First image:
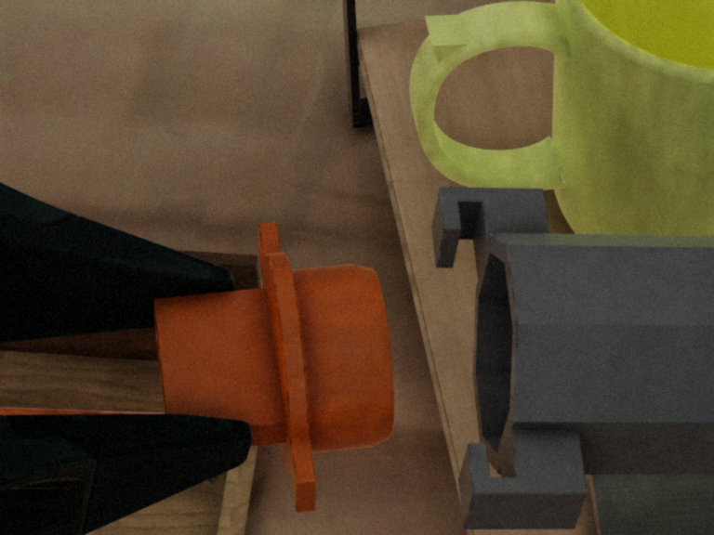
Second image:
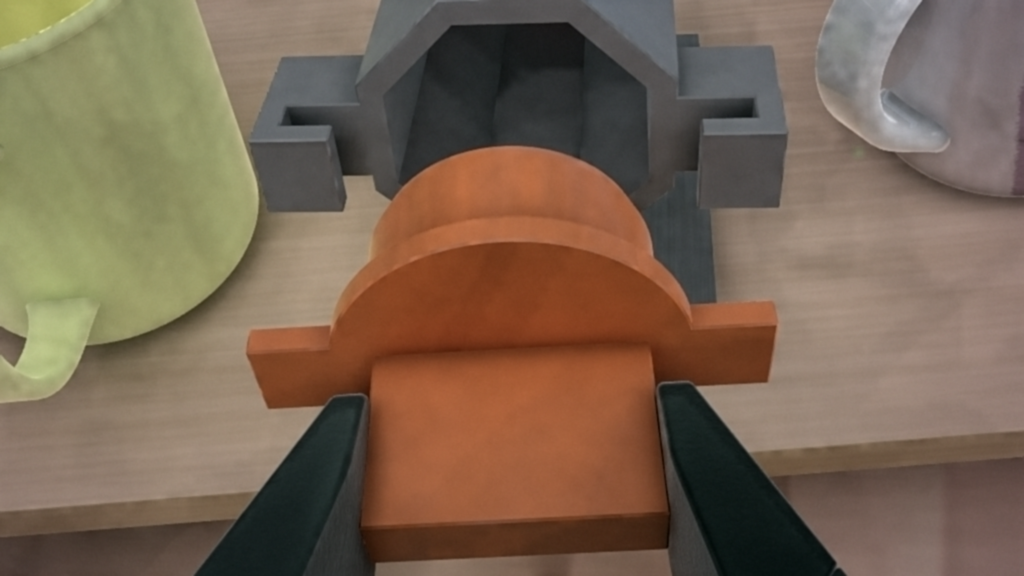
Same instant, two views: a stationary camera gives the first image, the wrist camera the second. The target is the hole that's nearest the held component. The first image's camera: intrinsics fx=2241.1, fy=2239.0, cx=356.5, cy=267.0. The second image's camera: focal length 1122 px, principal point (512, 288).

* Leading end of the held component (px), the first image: (381, 353)
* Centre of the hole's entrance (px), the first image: (493, 352)
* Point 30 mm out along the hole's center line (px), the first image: (351, 350)
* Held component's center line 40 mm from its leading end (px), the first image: (189, 372)
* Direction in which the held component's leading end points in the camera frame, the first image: [0.99, -0.10, 0.11]
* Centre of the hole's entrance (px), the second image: (518, 139)
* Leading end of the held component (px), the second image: (510, 243)
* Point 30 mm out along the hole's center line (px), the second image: (504, 272)
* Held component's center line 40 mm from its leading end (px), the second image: (515, 493)
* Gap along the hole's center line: 23.8 mm
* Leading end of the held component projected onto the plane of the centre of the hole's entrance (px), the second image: (521, 140)
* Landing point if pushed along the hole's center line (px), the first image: (493, 354)

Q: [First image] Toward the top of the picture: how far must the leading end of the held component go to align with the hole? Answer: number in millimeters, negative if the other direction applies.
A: 0.5

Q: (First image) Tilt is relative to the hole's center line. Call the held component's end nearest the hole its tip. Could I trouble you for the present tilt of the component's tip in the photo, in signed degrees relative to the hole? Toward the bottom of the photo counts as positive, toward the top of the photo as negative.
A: -6°

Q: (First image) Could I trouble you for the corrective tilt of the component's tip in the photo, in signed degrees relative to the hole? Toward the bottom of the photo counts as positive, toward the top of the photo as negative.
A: +6°

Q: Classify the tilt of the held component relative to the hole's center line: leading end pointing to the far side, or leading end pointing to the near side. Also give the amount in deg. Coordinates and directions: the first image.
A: Near side, 1°
